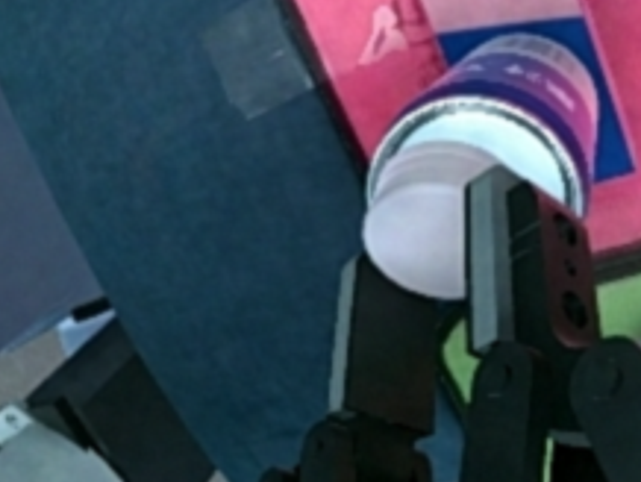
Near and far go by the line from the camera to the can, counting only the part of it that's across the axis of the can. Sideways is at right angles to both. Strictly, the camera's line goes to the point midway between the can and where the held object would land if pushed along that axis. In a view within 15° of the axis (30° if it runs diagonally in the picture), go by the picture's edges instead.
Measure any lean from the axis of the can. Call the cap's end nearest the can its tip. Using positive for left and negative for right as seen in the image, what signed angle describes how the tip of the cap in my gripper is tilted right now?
11°
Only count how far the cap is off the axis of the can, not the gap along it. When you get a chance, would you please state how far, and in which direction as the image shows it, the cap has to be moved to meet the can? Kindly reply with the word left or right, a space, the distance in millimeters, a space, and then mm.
right 5 mm
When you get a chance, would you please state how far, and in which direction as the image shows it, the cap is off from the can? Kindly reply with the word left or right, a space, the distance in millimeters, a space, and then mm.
left 5 mm
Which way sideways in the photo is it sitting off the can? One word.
left
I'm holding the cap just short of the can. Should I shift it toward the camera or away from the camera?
I should shift it away from the camera.
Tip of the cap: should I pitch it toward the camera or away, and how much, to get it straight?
Away, 16°
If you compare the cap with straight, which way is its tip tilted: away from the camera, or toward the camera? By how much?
Toward the camera, 16 degrees
